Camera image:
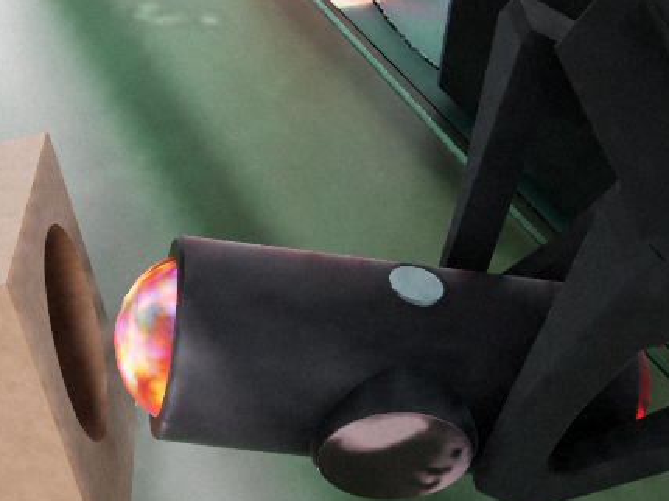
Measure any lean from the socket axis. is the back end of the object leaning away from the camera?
yes
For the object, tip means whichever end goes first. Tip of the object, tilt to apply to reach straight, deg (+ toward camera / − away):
-15°
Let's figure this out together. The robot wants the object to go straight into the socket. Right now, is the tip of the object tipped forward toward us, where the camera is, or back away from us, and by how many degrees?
Forward toward us, 15 degrees.
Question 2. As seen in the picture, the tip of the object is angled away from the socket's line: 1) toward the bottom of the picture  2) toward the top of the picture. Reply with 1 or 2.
2
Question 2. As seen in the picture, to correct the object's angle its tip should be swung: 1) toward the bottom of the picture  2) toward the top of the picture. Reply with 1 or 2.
1
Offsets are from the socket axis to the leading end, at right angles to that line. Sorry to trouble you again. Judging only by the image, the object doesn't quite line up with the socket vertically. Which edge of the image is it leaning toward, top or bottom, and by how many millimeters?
Bottom, 1 mm
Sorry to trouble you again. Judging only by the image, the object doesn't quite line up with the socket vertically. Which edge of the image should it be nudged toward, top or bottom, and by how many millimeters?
Top, 1 mm
